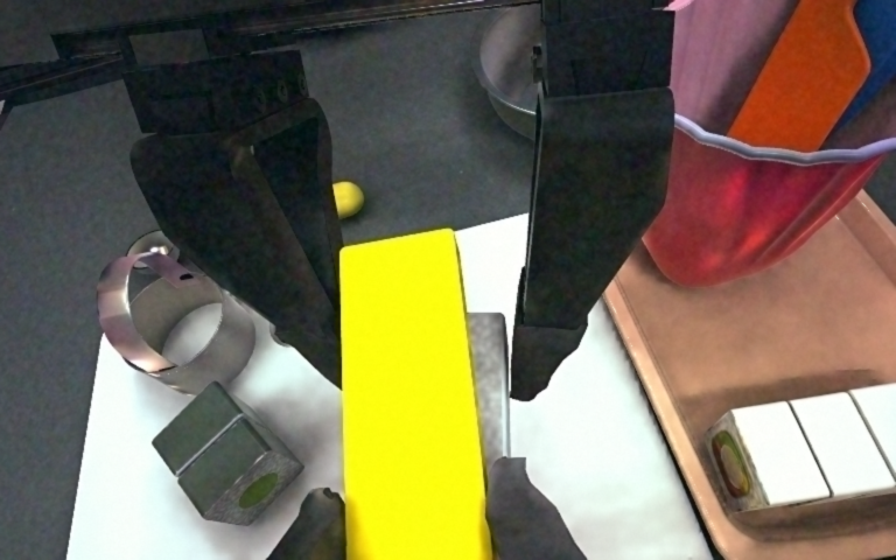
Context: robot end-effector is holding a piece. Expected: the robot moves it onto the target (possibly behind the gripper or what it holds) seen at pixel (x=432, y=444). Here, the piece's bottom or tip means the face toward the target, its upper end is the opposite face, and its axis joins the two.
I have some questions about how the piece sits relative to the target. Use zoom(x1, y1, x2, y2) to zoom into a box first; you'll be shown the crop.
zoom(110, 30, 640, 560)
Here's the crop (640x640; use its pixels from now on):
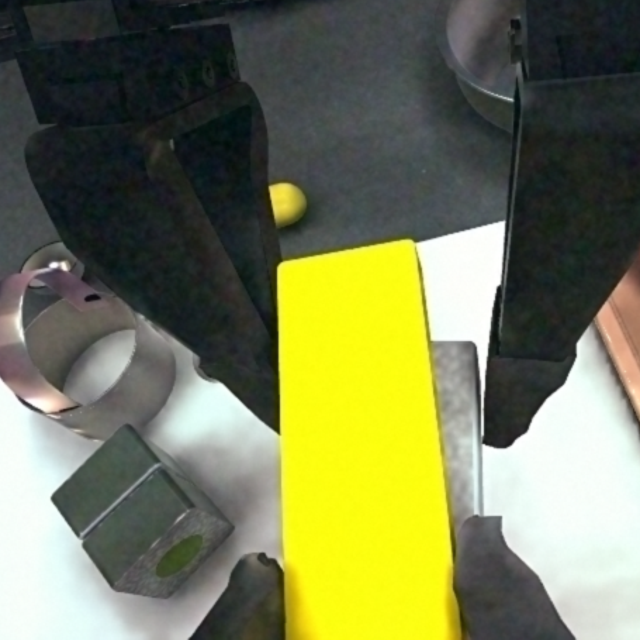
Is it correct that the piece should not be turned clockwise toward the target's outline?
No
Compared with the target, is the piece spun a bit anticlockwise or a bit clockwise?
anticlockwise
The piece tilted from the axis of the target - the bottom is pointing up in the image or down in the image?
up
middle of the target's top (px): [388, 500]
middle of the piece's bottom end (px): [373, 473]
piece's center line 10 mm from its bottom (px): [360, 462]
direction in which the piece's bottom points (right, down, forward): [0.14, 0.41, 0.90]
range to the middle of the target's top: 12.9 cm
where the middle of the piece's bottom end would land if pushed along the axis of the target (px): [393, 501]
